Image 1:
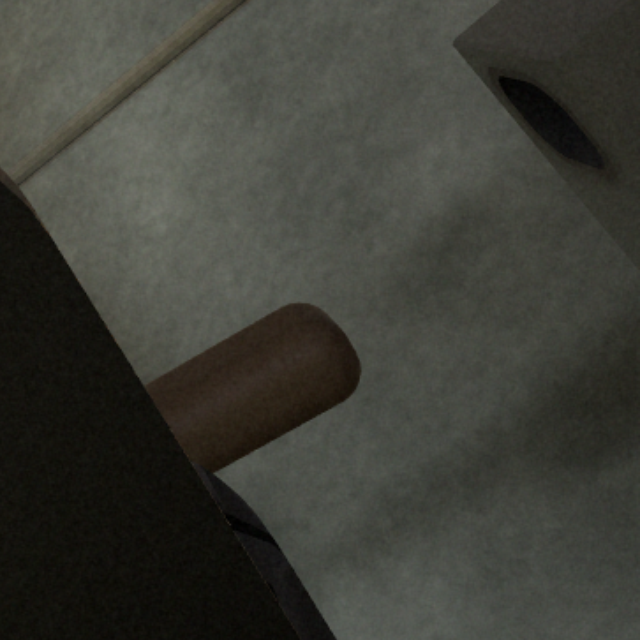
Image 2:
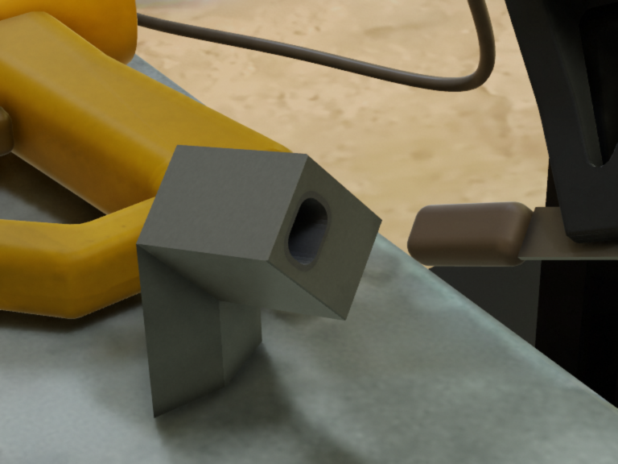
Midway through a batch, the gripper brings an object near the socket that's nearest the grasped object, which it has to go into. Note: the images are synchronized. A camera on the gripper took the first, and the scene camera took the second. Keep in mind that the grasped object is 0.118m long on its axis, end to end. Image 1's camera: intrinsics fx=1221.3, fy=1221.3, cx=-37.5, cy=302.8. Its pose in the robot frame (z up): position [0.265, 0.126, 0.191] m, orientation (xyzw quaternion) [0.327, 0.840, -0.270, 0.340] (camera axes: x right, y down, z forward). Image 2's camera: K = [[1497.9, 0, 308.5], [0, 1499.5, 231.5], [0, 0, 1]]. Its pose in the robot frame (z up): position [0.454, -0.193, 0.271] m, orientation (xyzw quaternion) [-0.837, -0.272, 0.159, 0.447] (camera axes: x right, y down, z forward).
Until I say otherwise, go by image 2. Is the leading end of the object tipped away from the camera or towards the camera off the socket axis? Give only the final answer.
away
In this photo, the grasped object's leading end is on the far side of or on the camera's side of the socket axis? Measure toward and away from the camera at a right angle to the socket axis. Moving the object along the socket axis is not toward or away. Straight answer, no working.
far side
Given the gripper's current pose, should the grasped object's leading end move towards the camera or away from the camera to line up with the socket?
towards
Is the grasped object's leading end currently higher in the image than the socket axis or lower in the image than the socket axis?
higher
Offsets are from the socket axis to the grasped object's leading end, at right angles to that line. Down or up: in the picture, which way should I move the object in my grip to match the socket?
down
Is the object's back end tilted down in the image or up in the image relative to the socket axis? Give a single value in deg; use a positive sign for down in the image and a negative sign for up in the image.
-5
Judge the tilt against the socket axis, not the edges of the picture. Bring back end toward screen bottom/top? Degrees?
Toward screen bottom, 5°
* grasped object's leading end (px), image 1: (343,335)
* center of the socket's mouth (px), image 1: (549,121)
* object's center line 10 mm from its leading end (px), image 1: (261,381)
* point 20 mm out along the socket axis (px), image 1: (394,247)
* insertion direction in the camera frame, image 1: [0.73, -0.65, -0.22]
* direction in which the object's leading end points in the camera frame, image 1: [0.84, -0.51, -0.17]
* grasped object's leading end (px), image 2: (418,235)
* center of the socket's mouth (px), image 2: (308,231)
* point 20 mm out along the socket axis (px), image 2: (373,238)
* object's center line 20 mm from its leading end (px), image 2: (482,234)
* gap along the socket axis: 30 mm
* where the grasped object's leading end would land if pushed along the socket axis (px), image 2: (318,224)
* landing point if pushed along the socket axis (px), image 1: (579,146)
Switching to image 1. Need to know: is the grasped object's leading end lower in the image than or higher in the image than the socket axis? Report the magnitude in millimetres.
4 mm lower
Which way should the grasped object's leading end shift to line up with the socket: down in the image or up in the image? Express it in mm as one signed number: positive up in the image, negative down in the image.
+4
